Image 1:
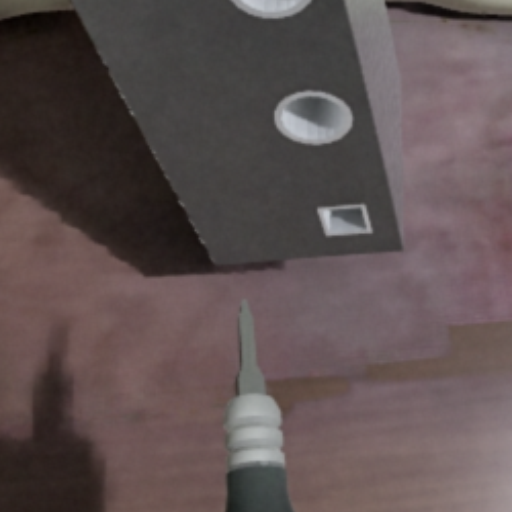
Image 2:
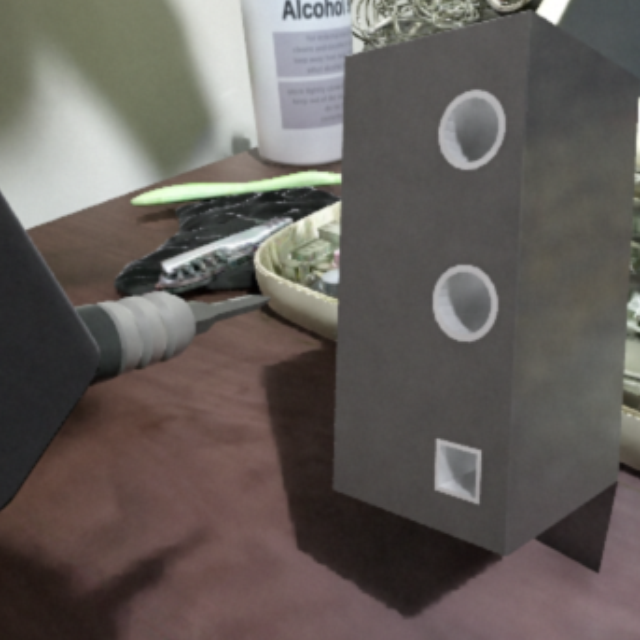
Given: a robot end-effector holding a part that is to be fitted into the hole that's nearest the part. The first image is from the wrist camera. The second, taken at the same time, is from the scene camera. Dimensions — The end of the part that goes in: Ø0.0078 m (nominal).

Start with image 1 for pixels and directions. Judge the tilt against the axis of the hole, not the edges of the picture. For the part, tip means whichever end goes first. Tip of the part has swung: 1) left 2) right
1
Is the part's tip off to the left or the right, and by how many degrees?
The left, 9°
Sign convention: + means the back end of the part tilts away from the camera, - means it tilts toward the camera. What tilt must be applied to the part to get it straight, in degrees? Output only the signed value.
-5
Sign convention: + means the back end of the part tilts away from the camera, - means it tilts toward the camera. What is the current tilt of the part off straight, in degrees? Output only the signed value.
+5
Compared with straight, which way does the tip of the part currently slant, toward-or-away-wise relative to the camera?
Toward the camera
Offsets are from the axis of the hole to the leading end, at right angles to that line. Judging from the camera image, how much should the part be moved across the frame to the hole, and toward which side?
8.0 mm toward the right
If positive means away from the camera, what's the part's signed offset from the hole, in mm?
+0.8 mm
